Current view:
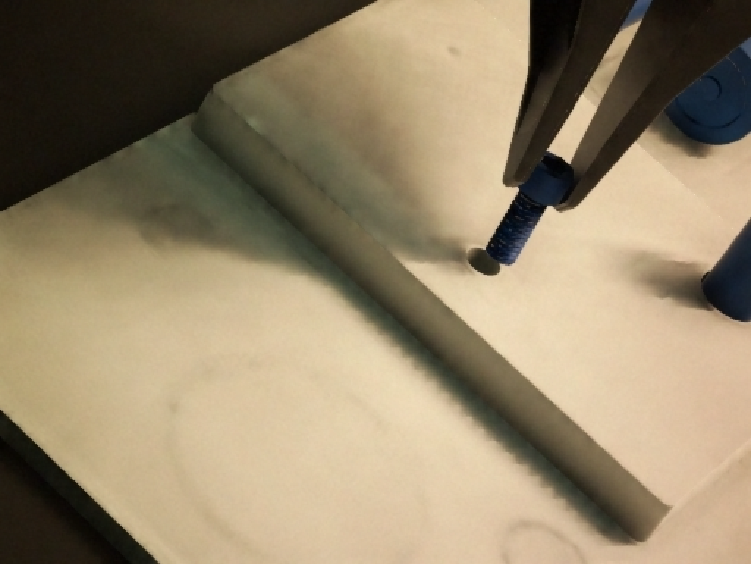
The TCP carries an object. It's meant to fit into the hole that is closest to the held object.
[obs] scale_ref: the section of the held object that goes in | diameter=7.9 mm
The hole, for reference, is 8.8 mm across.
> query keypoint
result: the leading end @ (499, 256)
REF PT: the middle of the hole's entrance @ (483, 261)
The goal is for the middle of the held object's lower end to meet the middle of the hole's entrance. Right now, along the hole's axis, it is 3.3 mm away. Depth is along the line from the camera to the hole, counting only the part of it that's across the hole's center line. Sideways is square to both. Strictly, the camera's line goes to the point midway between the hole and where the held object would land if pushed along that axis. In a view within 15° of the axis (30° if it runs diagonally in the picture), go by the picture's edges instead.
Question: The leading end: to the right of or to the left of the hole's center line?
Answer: Right
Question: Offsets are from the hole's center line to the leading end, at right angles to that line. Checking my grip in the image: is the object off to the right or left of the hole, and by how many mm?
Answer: Right, 2 mm
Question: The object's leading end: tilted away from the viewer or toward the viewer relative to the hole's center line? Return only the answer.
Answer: Toward
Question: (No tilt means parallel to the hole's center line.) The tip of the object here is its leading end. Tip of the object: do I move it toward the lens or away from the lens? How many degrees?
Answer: Away from the lens, 10°
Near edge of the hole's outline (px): (477, 270)
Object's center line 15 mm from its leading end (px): (528, 207)
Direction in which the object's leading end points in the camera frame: [-0.44, 0.77, 0.46]
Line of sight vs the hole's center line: 54°
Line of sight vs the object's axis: 64°
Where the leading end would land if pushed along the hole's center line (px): (493, 265)
